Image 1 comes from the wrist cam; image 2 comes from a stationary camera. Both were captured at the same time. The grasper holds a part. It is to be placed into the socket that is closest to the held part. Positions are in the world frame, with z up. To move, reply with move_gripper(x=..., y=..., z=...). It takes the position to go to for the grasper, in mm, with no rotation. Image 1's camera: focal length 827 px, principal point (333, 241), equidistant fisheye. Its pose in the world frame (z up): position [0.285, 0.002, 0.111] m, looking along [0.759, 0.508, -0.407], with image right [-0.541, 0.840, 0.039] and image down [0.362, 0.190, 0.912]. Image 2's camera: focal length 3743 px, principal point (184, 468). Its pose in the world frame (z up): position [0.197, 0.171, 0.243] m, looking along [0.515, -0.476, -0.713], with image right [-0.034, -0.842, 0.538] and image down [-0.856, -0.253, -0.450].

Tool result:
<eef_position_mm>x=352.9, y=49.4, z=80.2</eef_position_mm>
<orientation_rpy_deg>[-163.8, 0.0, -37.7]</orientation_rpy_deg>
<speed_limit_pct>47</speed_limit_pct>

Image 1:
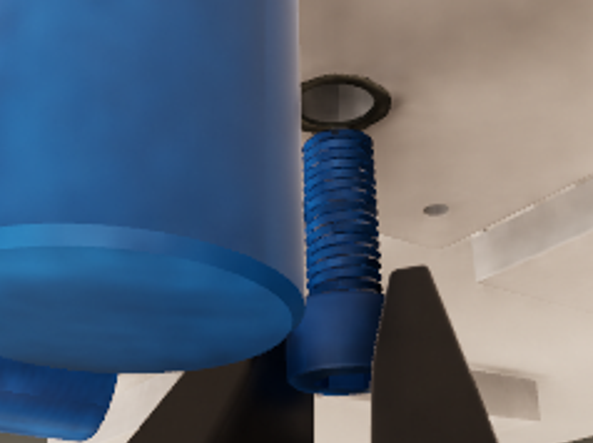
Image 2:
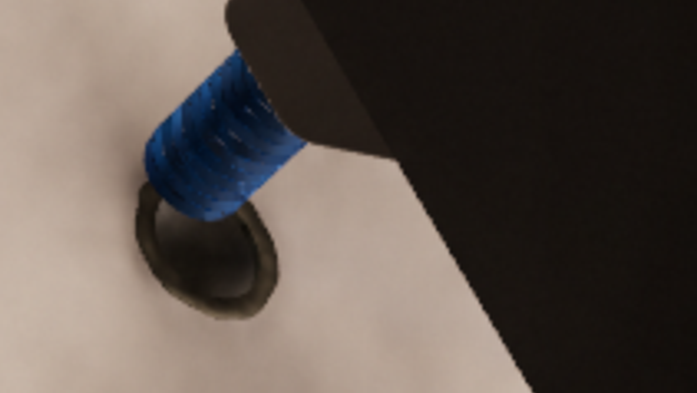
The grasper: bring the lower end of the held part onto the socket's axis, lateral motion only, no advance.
move_gripper(x=349.1, y=46.7, z=80.2)
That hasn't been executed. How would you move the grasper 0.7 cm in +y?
move_gripper(x=352.9, y=56.4, z=80.2)
